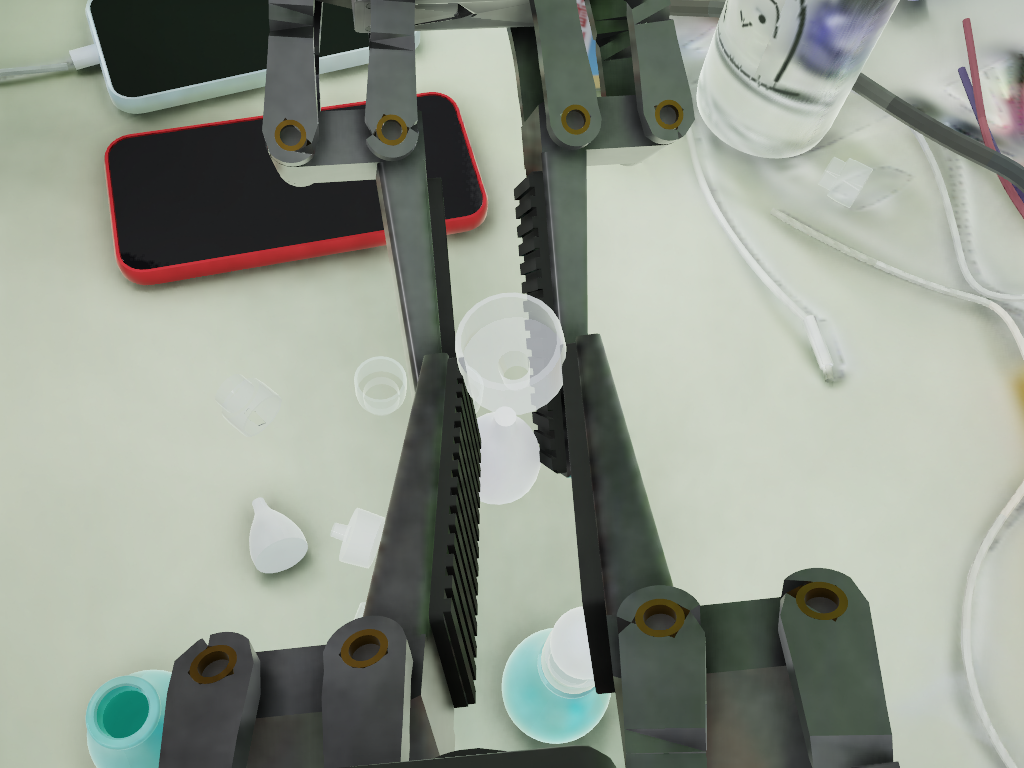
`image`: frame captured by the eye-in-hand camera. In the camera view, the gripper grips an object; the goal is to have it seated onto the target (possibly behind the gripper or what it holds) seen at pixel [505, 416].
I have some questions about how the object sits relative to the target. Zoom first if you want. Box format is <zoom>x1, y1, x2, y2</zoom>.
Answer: <zoom>450, 290, 600, 440</zoom>
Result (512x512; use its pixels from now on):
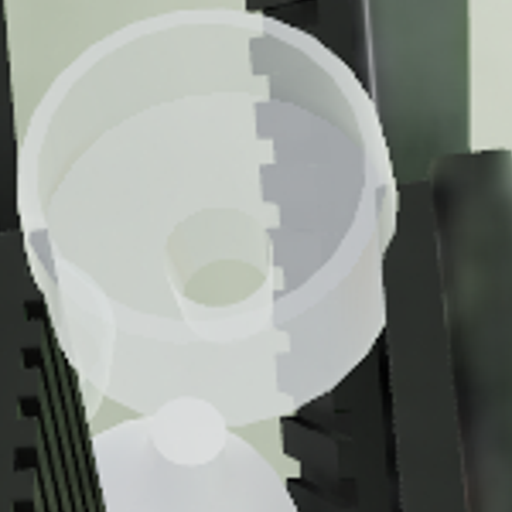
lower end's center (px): (227, 301)
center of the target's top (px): (189, 431)
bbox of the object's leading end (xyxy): [179, 257, 275, 345]
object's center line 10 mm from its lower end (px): (212, 226)
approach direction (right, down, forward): [-0.09, 0.46, 0.89]
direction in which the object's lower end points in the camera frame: [0.08, 0.39, 0.91]
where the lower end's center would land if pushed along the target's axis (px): (200, 433)
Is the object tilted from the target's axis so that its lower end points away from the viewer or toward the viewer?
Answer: away
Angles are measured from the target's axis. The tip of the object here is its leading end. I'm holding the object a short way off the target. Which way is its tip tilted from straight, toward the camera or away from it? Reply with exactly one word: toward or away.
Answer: away
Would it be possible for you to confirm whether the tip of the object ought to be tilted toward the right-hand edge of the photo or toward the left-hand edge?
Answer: It ought to be tilted toward the left-hand edge.
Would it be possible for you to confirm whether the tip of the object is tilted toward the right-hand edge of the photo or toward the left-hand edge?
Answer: It is tilted toward the right-hand edge.
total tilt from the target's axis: 10.7°
